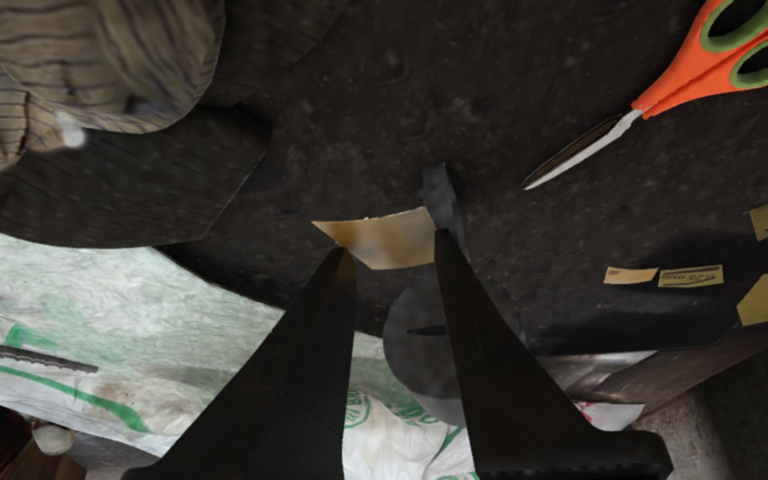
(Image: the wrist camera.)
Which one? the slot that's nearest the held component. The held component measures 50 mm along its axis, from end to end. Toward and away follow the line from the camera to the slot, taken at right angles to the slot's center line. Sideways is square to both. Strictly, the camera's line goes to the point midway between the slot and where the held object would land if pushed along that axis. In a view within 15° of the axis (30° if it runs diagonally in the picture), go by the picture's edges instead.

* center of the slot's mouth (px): (448, 329)
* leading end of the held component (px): (411, 264)
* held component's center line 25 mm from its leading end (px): (388, 243)
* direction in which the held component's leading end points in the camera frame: [0.32, 0.29, 0.90]
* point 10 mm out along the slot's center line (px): (441, 316)
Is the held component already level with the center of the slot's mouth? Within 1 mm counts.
no
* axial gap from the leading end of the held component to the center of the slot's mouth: 21 mm
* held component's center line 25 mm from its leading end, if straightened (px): (387, 221)
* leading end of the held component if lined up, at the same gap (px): (433, 301)
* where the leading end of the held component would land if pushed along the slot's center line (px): (427, 294)
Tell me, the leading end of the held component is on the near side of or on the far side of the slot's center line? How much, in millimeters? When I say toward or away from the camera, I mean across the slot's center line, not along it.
17 mm to the far side
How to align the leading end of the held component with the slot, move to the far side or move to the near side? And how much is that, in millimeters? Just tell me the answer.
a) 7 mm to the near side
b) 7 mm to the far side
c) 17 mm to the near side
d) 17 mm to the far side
c
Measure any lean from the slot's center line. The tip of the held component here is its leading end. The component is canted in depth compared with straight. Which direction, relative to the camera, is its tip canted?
Away from the camera
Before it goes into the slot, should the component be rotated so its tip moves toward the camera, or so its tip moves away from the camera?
It should be rotated so its tip moves toward the camera.
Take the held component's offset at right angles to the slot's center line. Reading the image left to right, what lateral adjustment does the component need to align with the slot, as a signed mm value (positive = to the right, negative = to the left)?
+1 mm
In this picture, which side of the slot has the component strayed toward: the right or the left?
It has strayed toward the left.
